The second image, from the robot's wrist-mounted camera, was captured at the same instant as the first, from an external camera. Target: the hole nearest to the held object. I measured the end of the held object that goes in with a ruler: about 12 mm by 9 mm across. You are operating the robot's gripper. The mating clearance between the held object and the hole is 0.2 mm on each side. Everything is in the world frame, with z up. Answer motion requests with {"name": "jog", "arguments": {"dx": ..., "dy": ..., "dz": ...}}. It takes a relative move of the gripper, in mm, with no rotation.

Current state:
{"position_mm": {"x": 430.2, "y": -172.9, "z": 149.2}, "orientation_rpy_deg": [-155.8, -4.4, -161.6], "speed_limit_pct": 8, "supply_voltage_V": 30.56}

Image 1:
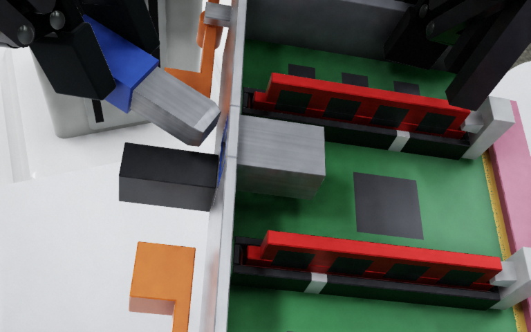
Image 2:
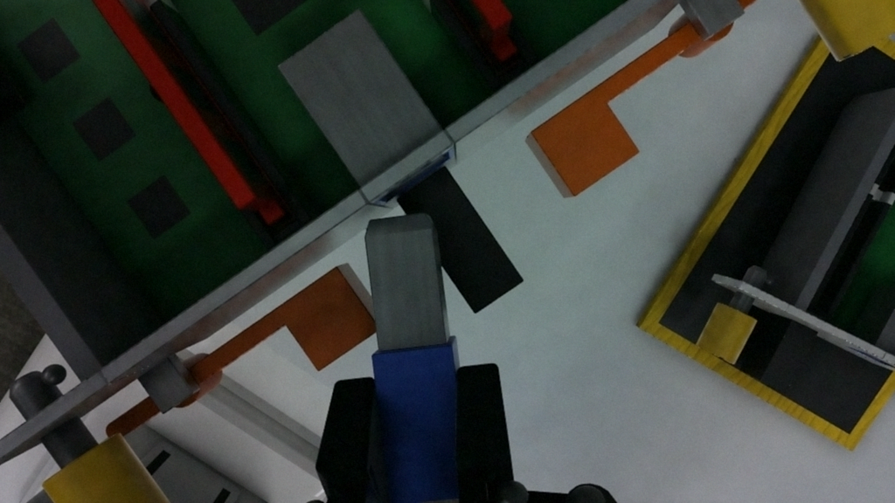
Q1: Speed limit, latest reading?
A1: 8%
